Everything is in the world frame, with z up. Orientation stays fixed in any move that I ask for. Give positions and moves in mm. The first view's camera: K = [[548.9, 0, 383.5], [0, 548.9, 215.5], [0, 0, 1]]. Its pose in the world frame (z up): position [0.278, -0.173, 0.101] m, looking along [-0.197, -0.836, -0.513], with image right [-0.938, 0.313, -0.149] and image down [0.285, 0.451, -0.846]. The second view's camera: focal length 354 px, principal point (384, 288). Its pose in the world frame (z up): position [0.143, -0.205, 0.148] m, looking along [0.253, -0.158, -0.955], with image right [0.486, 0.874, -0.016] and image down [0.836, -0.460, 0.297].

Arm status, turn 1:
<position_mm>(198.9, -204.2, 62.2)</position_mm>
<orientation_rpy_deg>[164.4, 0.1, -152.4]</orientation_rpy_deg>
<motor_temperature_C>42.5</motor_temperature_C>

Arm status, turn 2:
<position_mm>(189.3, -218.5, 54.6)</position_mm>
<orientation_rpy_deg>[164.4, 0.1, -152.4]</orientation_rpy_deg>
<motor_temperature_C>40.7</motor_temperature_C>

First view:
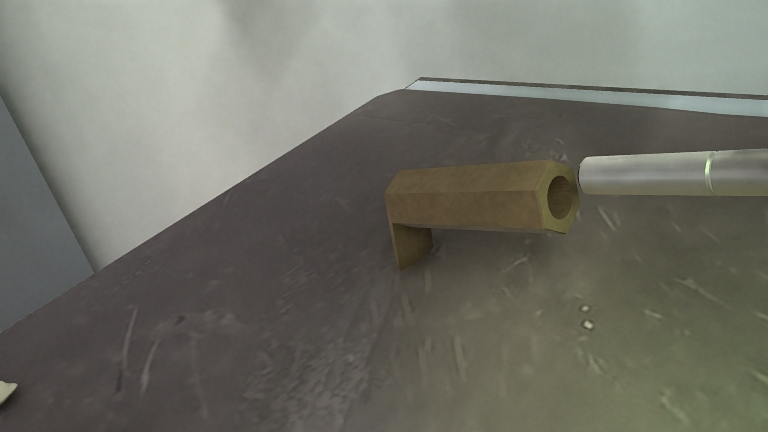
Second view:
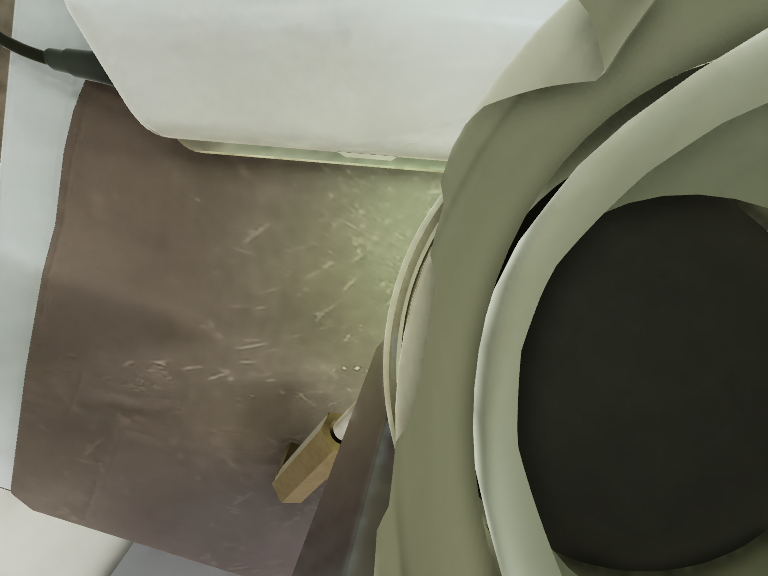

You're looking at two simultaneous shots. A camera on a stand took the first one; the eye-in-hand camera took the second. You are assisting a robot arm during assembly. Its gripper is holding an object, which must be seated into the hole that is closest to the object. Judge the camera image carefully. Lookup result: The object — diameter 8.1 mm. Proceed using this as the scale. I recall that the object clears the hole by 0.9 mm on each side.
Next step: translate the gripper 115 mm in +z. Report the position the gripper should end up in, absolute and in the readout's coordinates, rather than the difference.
(189.3, -218.5, 169.6)
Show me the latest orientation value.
[164.4, 0.1, -152.4]
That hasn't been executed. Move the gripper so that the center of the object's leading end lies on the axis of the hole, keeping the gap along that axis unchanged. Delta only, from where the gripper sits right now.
(1.0, 1.9, -4.1)
